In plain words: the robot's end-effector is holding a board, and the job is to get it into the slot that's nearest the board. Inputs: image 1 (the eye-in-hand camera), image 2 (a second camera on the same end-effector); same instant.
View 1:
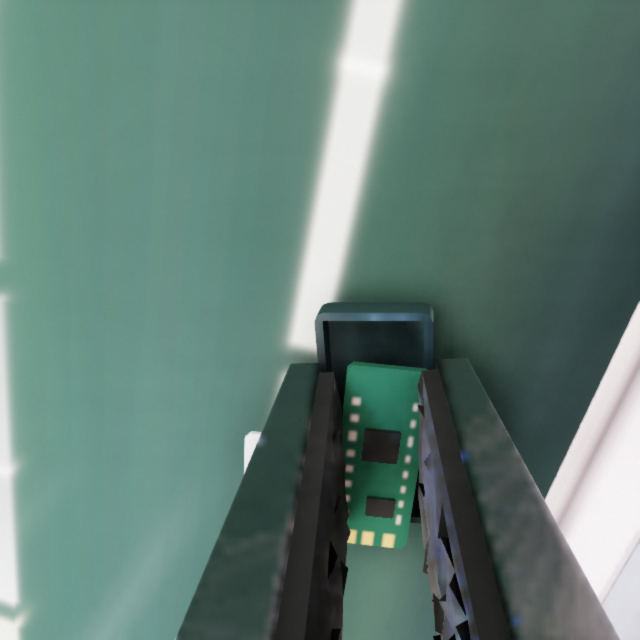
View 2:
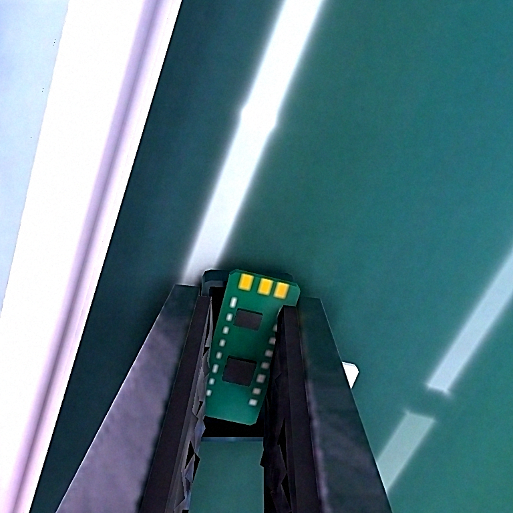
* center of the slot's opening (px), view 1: (377, 424)
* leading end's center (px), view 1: (378, 457)
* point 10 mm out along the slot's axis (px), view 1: (367, 469)
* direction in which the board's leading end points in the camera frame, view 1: [0.08, -0.35, 0.93]
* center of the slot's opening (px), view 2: (241, 368)
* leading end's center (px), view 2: (243, 350)
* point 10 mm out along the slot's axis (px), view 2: (247, 409)
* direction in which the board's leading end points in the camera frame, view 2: [0.02, -0.42, 0.91]
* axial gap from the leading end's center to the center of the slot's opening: 1.3 mm
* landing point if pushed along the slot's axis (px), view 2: (243, 345)
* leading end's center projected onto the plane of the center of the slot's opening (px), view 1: (379, 452)
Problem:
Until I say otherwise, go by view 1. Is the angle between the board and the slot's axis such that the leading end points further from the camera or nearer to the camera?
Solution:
further
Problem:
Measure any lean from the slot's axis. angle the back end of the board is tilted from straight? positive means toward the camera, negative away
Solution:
+2.7°
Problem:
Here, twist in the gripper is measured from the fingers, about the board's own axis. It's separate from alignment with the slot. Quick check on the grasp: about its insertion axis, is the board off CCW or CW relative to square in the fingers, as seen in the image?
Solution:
CW
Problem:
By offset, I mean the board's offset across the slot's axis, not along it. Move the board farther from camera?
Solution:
No
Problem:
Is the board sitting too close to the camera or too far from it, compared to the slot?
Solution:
Too far
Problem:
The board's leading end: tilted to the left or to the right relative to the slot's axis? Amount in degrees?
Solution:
left, 7.3°
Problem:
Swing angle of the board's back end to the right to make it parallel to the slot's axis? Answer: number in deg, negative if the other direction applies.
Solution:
-7.3
